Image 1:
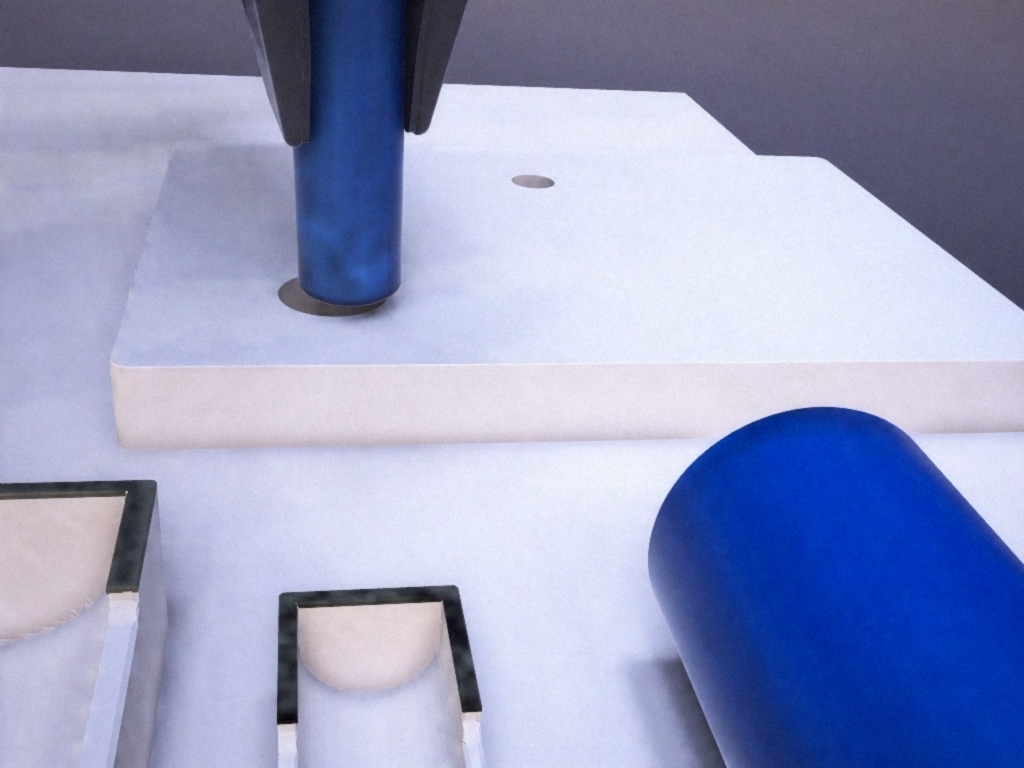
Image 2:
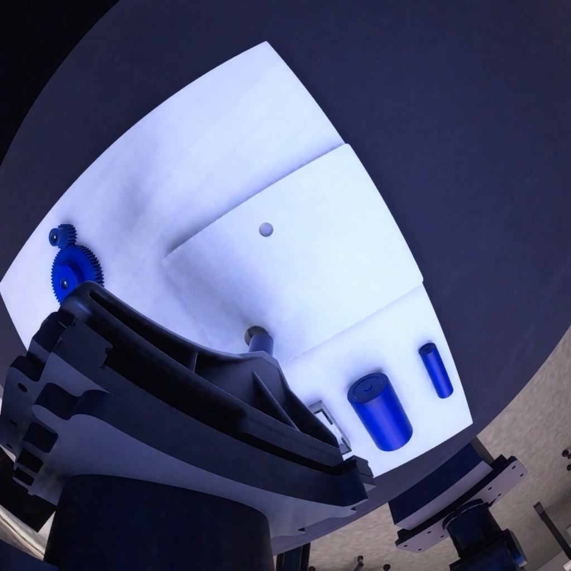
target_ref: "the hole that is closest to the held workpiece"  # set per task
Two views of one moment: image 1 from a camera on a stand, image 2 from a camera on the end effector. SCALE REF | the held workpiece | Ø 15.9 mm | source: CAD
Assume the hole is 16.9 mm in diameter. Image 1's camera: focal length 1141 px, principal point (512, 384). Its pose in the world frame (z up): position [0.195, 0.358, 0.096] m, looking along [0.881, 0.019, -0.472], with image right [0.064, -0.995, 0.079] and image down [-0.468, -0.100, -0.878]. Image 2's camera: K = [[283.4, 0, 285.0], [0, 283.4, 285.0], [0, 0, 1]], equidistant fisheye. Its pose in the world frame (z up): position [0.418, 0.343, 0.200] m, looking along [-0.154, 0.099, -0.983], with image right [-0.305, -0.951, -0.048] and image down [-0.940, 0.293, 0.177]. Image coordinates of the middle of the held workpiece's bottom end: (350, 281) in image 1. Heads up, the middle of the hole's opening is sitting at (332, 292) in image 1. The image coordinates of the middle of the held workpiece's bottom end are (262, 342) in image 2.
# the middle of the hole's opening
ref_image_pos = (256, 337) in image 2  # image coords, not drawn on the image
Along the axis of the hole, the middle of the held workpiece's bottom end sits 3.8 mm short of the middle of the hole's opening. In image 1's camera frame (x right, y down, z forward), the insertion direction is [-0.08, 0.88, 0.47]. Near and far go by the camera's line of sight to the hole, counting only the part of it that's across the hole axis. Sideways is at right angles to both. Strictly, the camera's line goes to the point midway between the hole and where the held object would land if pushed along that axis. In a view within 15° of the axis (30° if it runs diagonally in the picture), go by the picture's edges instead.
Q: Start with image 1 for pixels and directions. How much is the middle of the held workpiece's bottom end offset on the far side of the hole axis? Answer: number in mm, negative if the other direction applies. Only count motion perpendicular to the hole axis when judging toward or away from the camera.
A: -3.9
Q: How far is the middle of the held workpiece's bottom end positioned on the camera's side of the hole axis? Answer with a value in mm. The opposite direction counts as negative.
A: 3.9
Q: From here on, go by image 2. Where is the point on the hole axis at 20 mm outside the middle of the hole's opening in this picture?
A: (251, 349)
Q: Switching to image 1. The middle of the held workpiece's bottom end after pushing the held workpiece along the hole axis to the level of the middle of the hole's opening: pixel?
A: (349, 303)
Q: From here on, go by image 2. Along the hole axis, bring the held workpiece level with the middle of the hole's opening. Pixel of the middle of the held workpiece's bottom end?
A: (262, 340)
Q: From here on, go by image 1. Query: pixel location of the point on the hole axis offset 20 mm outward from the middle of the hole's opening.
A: (333, 172)
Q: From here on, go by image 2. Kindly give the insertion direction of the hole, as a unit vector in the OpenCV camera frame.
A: [0.05, -0.18, 0.98]
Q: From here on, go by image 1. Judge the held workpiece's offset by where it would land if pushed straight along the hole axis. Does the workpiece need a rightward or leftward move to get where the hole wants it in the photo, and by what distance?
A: Leftward, 2.7 mm
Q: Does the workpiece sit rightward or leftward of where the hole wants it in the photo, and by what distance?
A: Rightward, 2.7 mm
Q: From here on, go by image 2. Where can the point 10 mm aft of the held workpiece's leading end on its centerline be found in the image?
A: (260, 350)
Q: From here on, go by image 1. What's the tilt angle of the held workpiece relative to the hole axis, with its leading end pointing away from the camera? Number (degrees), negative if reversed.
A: 8
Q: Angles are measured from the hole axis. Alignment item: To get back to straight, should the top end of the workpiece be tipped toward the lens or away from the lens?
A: The top end should be tipped 8° away from the lens.
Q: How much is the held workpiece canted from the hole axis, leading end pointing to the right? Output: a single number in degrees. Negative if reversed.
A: 1
